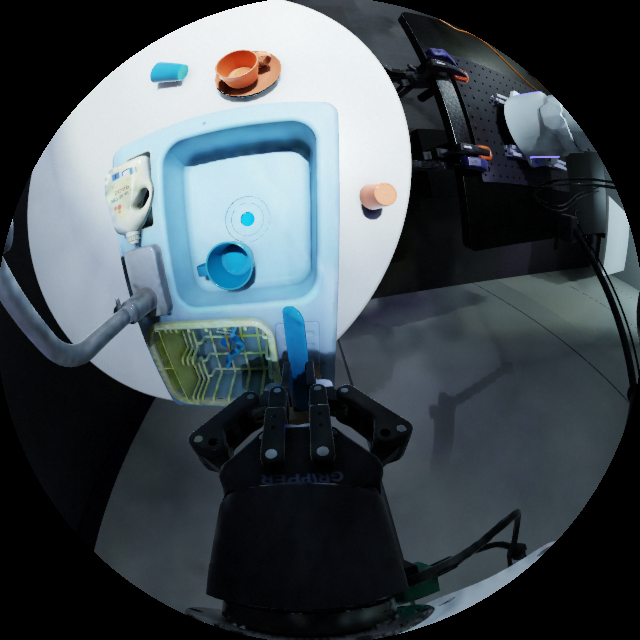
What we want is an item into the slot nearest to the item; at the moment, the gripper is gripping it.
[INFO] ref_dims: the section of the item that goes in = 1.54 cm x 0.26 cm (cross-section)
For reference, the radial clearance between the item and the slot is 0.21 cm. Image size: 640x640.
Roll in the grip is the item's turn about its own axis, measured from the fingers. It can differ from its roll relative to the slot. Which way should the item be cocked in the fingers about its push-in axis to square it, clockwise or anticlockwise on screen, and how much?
anticlockwise, 17.0°
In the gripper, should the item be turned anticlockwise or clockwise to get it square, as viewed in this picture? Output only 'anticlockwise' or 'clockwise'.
anticlockwise
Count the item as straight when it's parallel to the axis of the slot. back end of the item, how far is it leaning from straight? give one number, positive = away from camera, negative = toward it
+9.4°
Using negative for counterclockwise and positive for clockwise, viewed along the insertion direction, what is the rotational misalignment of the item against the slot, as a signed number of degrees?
+16.9°
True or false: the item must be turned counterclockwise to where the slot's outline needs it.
True
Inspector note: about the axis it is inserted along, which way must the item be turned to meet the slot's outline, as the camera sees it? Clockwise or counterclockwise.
counterclockwise
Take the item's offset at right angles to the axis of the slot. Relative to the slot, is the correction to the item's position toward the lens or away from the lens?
Away from the lens
